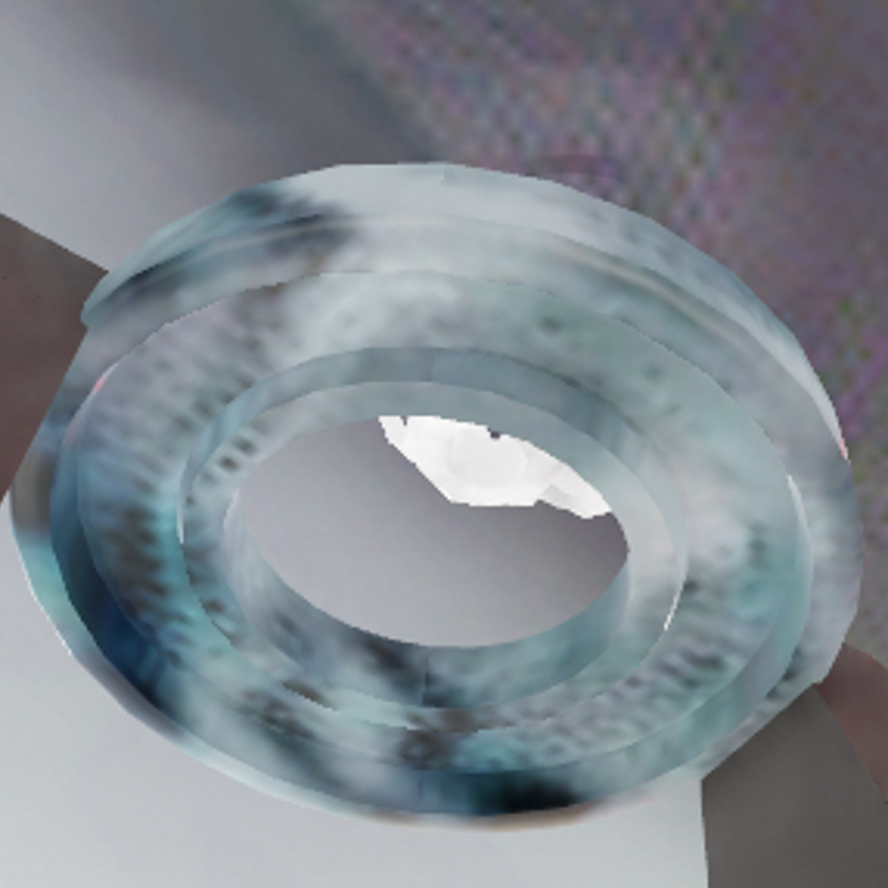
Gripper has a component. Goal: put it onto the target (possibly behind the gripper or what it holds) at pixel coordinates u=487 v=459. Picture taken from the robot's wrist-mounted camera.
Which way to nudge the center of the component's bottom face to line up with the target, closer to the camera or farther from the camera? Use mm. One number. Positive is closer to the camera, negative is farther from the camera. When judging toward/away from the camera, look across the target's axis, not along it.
0

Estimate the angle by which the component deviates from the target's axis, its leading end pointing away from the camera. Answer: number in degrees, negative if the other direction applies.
5

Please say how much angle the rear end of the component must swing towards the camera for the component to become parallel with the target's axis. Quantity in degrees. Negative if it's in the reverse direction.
-5

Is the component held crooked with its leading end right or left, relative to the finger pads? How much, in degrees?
left, 1 degree

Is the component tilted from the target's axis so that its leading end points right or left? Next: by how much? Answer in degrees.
left, 3 degrees

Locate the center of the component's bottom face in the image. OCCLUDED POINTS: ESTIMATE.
(435, 514)

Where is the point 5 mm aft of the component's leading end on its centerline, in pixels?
(425, 575)

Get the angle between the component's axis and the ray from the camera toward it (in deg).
44 degrees

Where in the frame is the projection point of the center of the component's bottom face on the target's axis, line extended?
(473, 525)

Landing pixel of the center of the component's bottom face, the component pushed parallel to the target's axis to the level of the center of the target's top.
(451, 447)
